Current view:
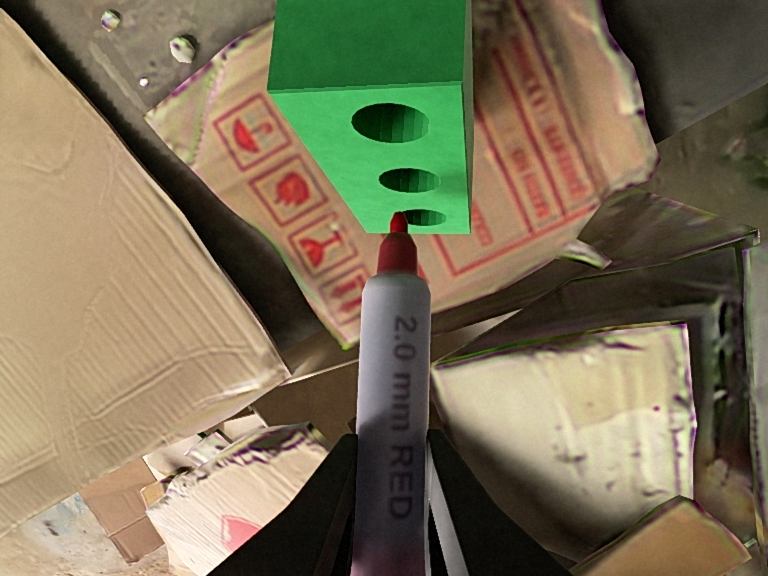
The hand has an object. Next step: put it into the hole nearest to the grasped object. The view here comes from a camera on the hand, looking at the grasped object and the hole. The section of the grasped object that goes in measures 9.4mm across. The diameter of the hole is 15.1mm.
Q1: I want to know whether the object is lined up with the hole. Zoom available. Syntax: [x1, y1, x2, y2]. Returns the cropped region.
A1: [300, 90, 530, 320]
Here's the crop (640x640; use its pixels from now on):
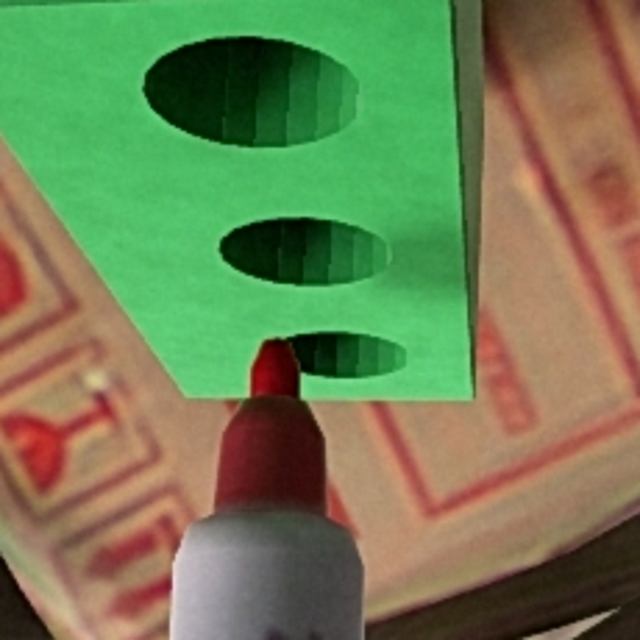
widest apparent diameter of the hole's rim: 173 px
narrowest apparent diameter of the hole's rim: 68 px
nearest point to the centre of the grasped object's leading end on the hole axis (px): (300, 338)
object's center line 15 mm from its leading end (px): (271, 507)
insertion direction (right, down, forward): [0.06, -0.98, 0.19]
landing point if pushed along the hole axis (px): (281, 252)
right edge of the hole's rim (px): (392, 258)
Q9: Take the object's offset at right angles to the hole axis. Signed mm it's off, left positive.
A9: 2.0 mm
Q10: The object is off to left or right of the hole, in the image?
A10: Left
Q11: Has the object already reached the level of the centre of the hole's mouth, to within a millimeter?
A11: no
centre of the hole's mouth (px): (305, 253)
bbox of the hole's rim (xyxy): [218, 217, 392, 286]
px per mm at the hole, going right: 11.5
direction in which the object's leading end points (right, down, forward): [0.04, -0.98, 0.17]
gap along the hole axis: 7.8 mm
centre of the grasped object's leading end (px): (276, 337)
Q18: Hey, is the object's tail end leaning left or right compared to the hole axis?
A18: right
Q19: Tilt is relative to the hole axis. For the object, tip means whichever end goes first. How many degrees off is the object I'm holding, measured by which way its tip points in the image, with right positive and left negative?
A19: -2°
